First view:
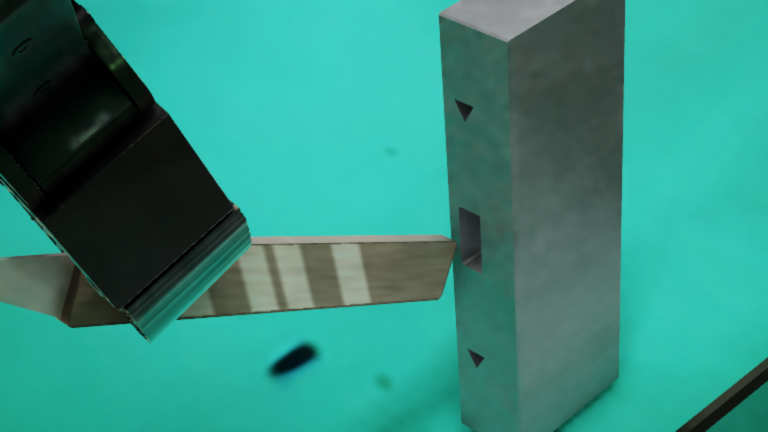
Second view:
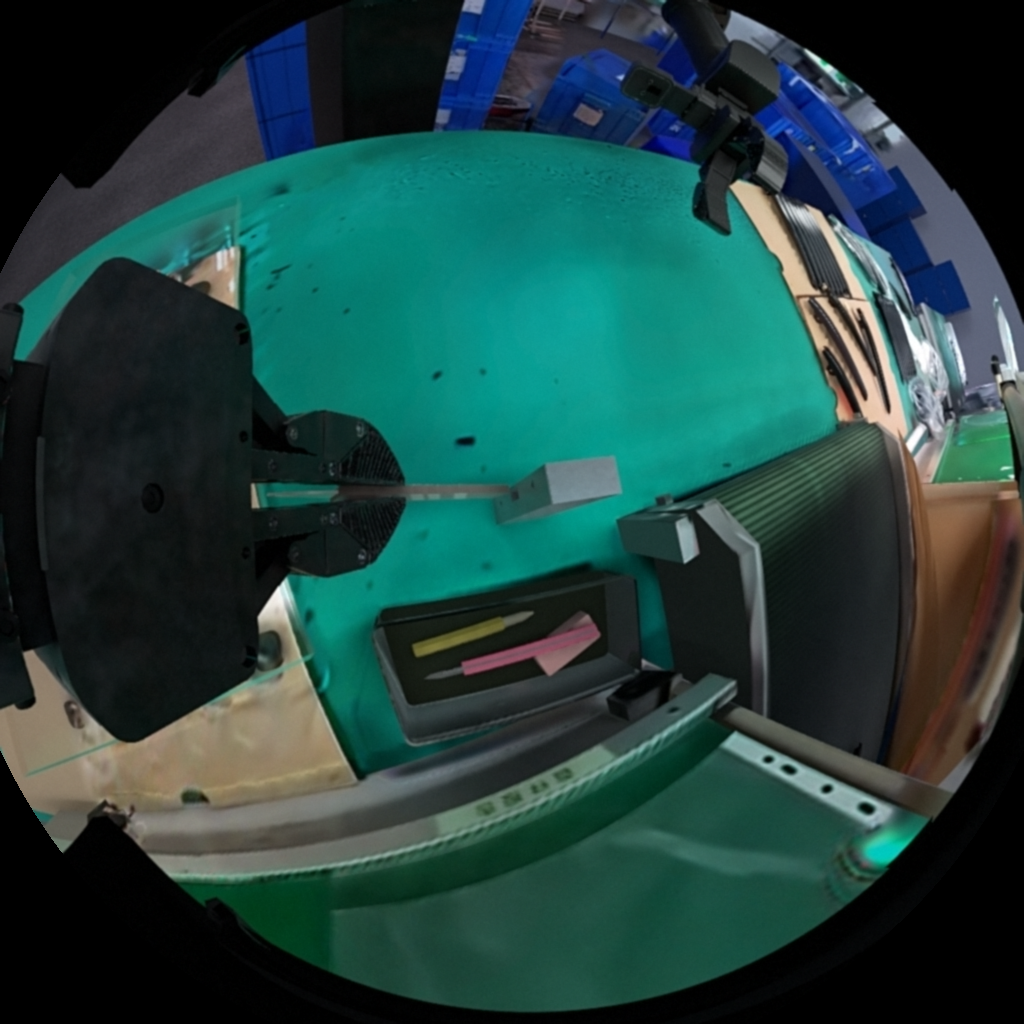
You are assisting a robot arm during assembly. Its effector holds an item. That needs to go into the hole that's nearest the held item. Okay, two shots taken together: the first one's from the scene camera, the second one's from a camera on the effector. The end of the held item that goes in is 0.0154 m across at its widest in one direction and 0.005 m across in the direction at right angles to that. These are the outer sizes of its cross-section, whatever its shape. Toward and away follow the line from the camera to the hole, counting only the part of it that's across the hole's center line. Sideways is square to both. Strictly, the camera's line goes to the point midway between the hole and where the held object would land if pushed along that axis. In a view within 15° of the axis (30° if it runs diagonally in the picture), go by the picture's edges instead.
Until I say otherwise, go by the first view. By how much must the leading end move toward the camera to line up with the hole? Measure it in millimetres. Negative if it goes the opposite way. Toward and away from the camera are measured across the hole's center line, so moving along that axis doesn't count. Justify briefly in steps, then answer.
The first view: leading end at x=442, y=266, hole at x=470, y=240
The second view: leading end at x=502, y=491, hole at x=514, y=495
Let g be the gap along the axis, d the offset away from the first view's camera, and s the offset downward in the first view
s ≈ 1.3 mm
In the first view it looks 9.0 mm out along the axis: 0.81 g + 0.58 d = 9.0
In the second view it looks -3.7 mm across the axis (down is positive): -0.59 d + 0.81 s = -3.7
Solving: g = 5.3 mm, d = 8.1 mm
Final answer: 8.1
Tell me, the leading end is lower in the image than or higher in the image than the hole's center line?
lower
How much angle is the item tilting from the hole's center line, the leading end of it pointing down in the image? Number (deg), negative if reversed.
20
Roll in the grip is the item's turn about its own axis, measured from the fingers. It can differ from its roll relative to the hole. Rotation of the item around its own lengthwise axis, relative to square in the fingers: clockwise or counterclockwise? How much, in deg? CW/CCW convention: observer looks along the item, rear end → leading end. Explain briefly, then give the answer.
Across its leading end, its midline runs from x=434, y=295 to x=450, y=237
Square in the fingers, that would run from x=429, y=292 to x=455, y=240
So it's rolled about 13° counterclockwise
Final answer: counterclockwise, 13 degrees
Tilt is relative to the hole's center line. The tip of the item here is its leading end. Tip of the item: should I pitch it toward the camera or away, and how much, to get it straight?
Toward, 20°
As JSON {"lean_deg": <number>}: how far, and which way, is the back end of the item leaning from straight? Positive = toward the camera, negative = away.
{"lean_deg": 20}
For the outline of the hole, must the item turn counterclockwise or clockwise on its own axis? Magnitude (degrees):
clockwise, 2 degrees
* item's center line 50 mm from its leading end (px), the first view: x=294, y=272
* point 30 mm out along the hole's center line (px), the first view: x=381, y=302
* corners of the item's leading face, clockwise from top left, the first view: x=442, y=233, x=458, y=240, x=441, y=299, x=426, y=291
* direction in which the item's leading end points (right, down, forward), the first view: [0.67, 0.00, 0.75]
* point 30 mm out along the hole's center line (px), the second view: x=467, y=502
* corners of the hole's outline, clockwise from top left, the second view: x=510, y=492, x=517, y=487, x=519, y=498, x=512, y=502
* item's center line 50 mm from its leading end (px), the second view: x=437, y=492
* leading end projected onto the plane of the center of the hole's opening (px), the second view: x=510, y=490
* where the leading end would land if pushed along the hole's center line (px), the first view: x=457, y=255
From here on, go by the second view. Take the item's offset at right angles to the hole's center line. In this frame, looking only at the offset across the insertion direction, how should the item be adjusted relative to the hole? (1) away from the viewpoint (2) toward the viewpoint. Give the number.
2
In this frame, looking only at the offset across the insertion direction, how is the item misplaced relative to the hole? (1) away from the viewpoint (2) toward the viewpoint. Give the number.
1
